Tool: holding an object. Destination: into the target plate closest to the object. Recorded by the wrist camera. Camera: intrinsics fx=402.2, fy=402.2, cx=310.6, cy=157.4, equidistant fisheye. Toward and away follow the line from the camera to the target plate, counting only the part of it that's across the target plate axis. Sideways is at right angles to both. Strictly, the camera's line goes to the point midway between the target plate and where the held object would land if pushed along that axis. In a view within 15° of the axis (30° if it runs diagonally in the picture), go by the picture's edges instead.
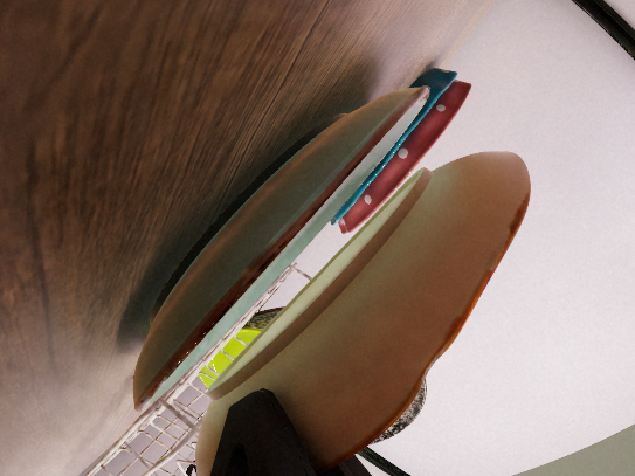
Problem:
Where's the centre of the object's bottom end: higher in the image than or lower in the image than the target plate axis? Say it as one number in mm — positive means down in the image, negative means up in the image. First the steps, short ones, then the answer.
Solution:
Leading end at (317, 279), target plate at (289, 257)
Gap along the axis ≈ 16.7 mm
Pushed straight in, it lands at (289, 255)
Its miss has a component of 1.6 px up in the image
Scale that way ≈ 2.12 px/mm
Offset = 1.6 / 2.12 = 0.8 mm
Final answer: -0.8
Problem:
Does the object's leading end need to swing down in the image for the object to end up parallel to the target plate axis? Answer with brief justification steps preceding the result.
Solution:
Leading end at (317, 279)
30 mm back along its center line: (365, 324)
If it were straight, that would be at (367, 322)
The difference has a component of 2.4 px down in the image
At about 2.2 px/mm, that's 2.4 / 2.2 = 1.1 mm
Its rear end leans asin(1.1 / 30) = 2° that way, so its leading end points up in the image
Final answer: Yes
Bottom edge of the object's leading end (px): (211, 384)
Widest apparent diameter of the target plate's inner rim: 411 px
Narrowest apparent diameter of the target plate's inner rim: 21 px
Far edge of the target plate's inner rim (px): (293, 261)
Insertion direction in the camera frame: [-0.75, -0.64, 0.16]
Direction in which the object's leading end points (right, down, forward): [-0.72, -0.67, 0.18]
